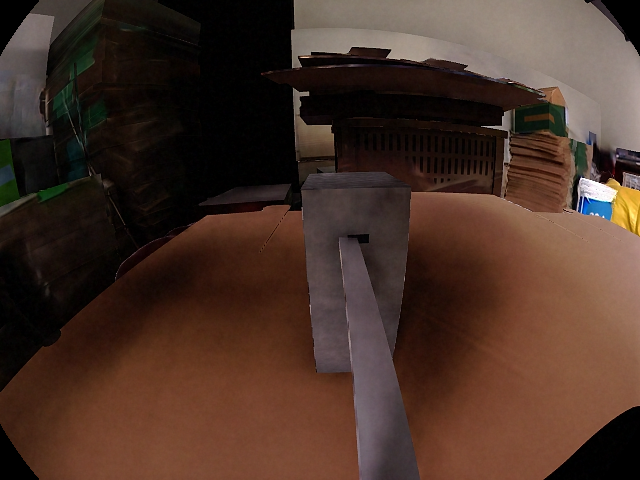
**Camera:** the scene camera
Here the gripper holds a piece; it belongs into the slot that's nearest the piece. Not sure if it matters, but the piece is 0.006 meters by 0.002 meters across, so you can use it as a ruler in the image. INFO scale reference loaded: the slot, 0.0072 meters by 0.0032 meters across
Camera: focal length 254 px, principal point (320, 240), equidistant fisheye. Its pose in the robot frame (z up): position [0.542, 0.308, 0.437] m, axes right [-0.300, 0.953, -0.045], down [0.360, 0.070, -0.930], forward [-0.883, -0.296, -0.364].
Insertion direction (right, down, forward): [0.03, -0.37, 0.93]
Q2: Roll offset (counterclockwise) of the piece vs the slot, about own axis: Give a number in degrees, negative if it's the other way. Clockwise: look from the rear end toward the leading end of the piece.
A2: -3
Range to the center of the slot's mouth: 8.5 cm
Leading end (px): (347, 240)
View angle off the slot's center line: 22 deg
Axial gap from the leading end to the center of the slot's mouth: 0.2 mm
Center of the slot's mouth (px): (358, 239)
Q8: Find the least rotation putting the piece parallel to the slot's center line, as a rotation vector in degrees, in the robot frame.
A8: [0, 1, 0]
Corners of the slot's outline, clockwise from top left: (347, 234), (369, 234), (368, 243), (347, 243)
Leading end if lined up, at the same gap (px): (358, 239)
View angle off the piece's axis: 21 deg
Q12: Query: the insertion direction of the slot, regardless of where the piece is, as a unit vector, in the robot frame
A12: [-0.96, -0.27, 0.00]
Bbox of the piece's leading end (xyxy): [338, 237, 357, 243]
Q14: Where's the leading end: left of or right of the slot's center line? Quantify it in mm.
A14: Left, 3.5 mm
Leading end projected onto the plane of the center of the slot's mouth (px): (347, 240)
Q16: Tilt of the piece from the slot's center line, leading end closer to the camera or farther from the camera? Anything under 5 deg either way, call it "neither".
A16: neither
